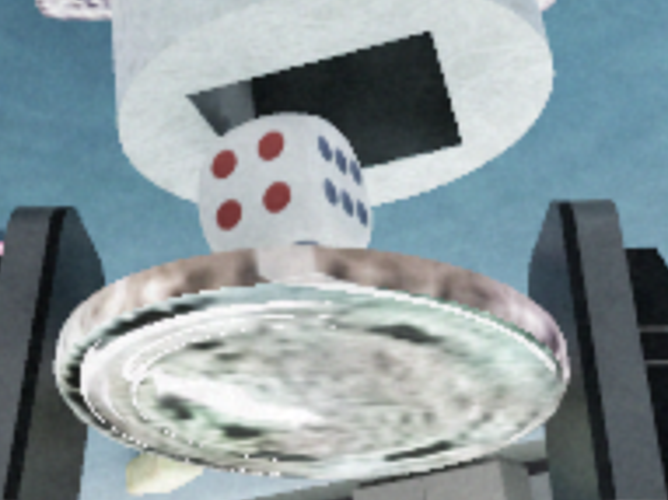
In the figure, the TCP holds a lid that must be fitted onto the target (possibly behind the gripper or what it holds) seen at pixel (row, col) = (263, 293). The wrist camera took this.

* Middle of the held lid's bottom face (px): (310, 374)
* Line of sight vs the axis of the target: 68°
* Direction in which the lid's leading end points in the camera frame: [0.02, -0.88, 0.48]
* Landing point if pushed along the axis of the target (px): (296, 255)
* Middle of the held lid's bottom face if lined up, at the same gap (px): (307, 380)

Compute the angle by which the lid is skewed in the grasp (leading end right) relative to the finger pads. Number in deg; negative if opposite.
0

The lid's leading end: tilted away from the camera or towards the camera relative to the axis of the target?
Away

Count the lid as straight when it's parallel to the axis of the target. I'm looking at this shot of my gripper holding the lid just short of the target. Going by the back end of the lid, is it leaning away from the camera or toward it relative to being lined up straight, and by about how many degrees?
Toward the camera, 9°

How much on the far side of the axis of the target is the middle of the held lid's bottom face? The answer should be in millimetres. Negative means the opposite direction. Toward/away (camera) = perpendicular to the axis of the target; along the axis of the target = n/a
-2.6

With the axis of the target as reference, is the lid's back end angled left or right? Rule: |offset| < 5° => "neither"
Left
